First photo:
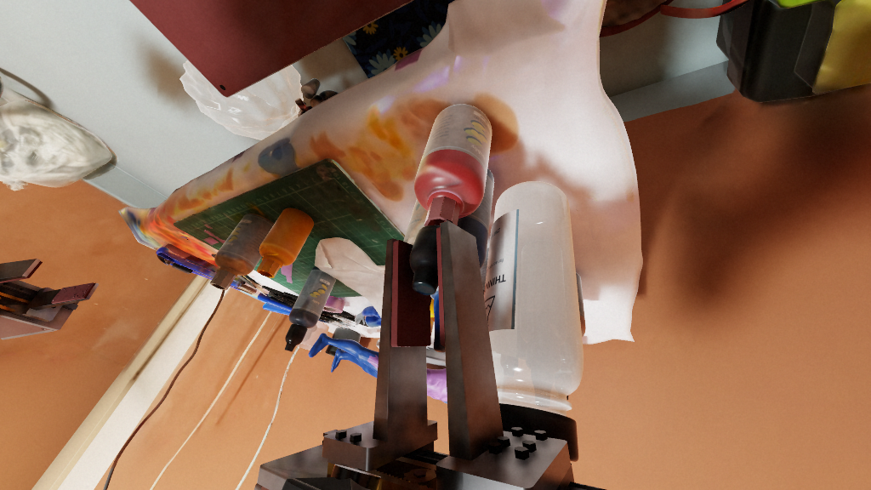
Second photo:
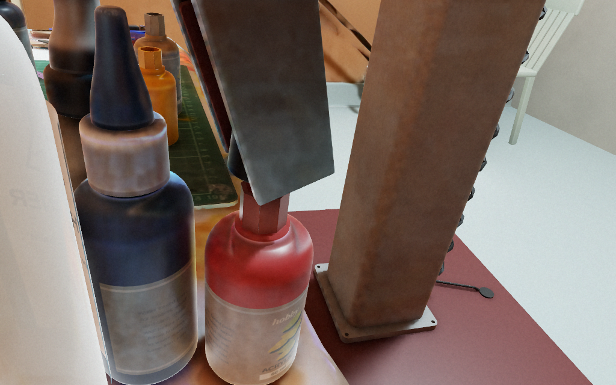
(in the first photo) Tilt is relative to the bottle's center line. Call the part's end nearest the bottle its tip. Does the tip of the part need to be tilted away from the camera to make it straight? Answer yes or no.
no
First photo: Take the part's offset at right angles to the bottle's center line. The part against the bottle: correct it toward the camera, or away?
toward the camera
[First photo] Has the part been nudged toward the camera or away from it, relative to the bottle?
Away from it
